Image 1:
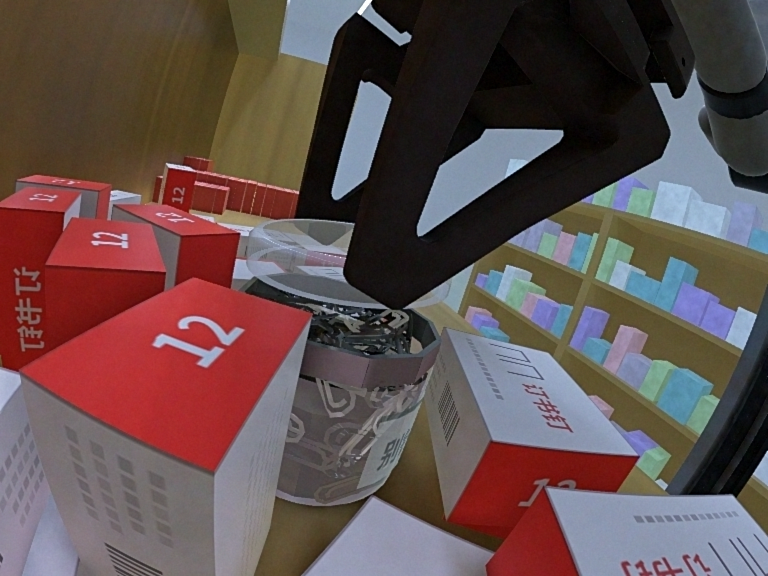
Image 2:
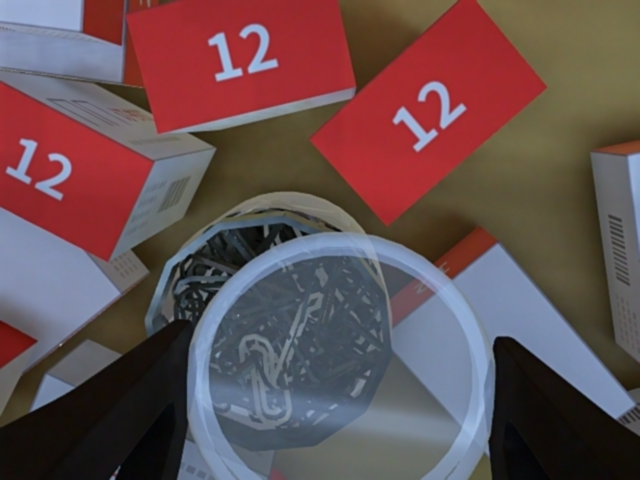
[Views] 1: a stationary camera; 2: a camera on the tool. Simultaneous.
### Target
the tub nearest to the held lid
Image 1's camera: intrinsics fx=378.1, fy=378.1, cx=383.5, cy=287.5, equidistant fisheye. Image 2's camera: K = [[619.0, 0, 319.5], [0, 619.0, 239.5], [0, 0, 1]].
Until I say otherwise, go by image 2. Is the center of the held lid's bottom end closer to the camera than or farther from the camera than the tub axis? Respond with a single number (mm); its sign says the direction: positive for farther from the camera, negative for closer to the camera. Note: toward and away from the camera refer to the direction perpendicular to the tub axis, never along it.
3

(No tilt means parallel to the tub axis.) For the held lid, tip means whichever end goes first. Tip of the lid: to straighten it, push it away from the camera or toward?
Toward

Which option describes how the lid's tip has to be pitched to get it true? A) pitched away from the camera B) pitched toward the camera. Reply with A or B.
B

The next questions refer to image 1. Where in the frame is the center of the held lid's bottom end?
[349, 269]

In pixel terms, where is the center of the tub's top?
[342, 307]

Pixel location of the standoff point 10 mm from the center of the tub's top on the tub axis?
[353, 267]

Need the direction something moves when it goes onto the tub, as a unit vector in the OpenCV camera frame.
[-0.27, 0.93, 0.25]

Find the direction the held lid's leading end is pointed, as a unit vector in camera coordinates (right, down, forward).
[-0.17, 0.94, 0.29]

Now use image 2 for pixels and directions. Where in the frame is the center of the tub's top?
[268, 338]

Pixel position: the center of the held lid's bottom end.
[339, 378]

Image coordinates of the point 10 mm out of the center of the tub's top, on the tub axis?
[261, 357]

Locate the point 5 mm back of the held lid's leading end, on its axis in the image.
[339, 386]

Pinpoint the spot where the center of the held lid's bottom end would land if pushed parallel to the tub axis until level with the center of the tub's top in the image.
[339, 366]

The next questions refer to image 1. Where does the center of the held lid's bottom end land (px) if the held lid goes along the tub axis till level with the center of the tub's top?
[343, 289]
